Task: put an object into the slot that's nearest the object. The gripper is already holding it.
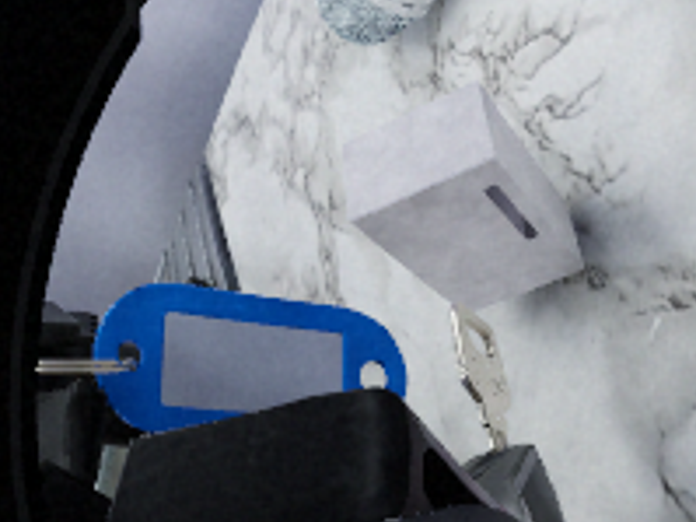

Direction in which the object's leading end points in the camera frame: [-0.20, -0.82, 0.53]
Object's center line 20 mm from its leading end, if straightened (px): [487, 399]
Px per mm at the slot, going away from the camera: 2.4
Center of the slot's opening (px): [512, 213]
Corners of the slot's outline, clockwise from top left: [482, 190], [496, 183], [539, 235], [526, 240]

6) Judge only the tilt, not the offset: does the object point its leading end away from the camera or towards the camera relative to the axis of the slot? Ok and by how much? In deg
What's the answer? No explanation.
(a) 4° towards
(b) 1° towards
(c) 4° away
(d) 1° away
a

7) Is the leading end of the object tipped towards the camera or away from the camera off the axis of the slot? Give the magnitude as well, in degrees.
4° towards
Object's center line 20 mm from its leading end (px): [489, 401]
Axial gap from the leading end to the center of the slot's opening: 25 mm
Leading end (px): [471, 314]

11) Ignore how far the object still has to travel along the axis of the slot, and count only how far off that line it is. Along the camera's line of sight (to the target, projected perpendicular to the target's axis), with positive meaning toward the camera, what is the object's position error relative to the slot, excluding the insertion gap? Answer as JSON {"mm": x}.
{"mm": 2}

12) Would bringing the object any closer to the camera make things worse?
Yes
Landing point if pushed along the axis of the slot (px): [453, 220]
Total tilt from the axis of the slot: 4°
